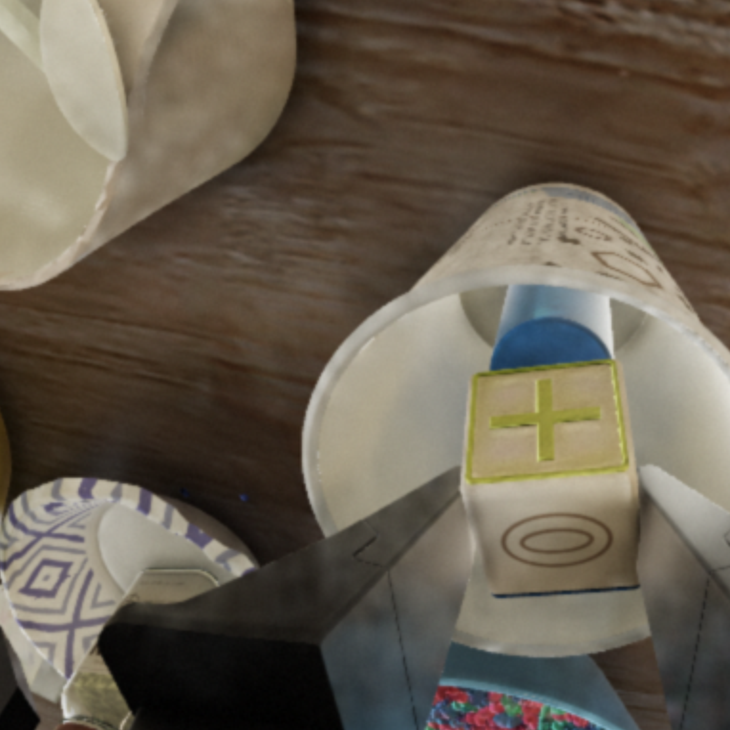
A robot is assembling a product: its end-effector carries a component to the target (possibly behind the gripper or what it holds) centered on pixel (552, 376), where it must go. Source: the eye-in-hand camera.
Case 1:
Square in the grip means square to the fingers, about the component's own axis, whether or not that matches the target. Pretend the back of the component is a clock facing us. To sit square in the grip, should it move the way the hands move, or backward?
It should move the way the hands move, 6°.
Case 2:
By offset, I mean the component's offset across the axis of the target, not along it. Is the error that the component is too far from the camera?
No
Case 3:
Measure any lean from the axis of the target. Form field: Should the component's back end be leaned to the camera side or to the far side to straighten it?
The back end should be leaned 10° to the camera side.
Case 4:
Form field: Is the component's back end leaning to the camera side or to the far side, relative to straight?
The back end leans 10° to the far side.
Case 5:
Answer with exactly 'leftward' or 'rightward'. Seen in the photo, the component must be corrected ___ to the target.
leftward
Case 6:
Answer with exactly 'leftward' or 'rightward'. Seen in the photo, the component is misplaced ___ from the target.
rightward
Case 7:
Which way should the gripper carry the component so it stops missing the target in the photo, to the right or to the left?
It should carry it to the left.
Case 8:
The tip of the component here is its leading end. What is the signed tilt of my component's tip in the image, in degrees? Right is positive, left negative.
-2°
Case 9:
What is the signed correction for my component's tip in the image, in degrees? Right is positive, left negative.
2°
